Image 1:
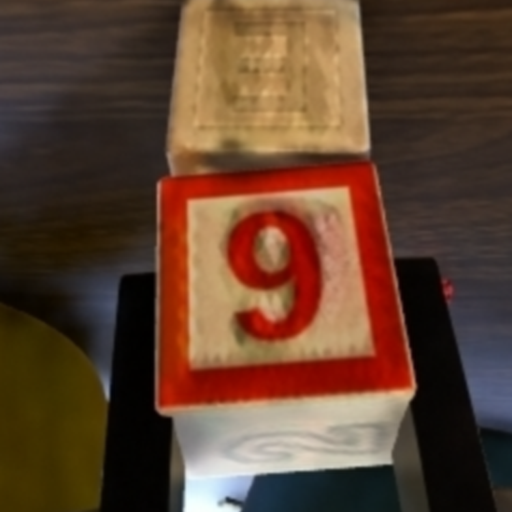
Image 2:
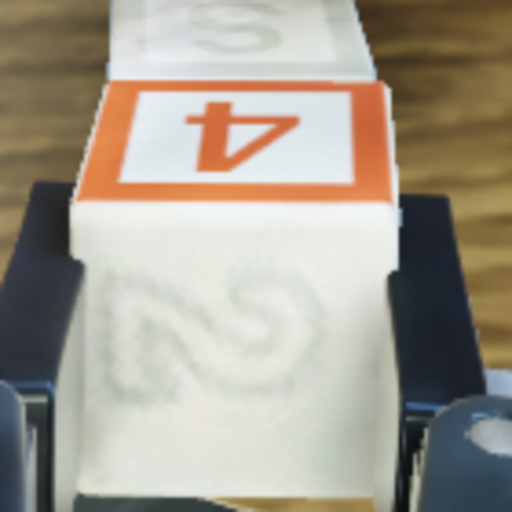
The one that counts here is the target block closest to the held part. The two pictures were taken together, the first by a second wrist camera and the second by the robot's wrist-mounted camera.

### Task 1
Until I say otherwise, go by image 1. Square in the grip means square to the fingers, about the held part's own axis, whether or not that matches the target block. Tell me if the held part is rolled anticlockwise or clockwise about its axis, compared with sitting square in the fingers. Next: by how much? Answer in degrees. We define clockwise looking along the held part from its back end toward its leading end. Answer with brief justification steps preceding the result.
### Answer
Across its leading end, its midline runs from (169, 225) to (369, 210)
Square in the fingers, that would run from (168, 223) to (369, 212)
So it's rolled about 2° anticlockwise
Answer: 2° anticlockwise
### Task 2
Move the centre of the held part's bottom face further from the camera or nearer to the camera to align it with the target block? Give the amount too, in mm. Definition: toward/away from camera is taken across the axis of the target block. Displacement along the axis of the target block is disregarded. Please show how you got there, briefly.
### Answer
Image 1: leading end at (269, 218), target block at (270, 202)
Image 2: leading end at (245, 210), target block at (243, 203)
Let g be the gap along the axis, d the offset away from image 1's camera, and s the offset to the right in image 1
s ≈ -0.1 mm
In image 1 it looks 2.3 mm out along the axis: 0.89 g + 0.46 d = 2.3
In image 2 it looks 0.8 mm out along the axis: 0.43 g - 0.89 d - 0.15 s = 0.8
Solving: g = 2.4 mm, d = 0.3 mm
Answer: 0.3 mm nearer
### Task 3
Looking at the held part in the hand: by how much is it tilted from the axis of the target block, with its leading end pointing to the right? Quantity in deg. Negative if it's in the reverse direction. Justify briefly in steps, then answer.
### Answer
Leading end at (269, 218)
20 mm back along its center line: (280, 360)
If it were straight, that would be at (266, 361)
The difference has a component of 13.6 px to the right
At about 7.61 px/mm, that's 13.6 / 7.61 = 1.8 mm
Its back end leans asin(1.8 / 20) = 5° that way, so its leading end points to the left
Answer: -5
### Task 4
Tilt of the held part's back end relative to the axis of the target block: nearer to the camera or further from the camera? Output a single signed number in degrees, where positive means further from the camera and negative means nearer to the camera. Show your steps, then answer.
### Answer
If it were straight, the held part would be seen about 64° from end-on
It's seen about 63° from end-on
Its back end leans 64 - 63 = 1° nearer to the camera, so its leading end points further from the camera
Answer: -1
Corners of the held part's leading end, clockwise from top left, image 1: (156, 172), (374, 156), (364, 256), (180, 269)
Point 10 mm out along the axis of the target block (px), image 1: (269, 267)
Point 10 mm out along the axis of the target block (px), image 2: (248, 245)
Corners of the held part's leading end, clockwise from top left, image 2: (104, 72), (389, 78), (381, 344), (107, 337)
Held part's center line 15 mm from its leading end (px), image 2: (240, 277)
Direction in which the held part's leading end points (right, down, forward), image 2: [0.04, -0.24, 0.97]
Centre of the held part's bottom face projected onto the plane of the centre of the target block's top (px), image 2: (244, 200)
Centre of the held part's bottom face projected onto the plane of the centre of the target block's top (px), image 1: (269, 202)
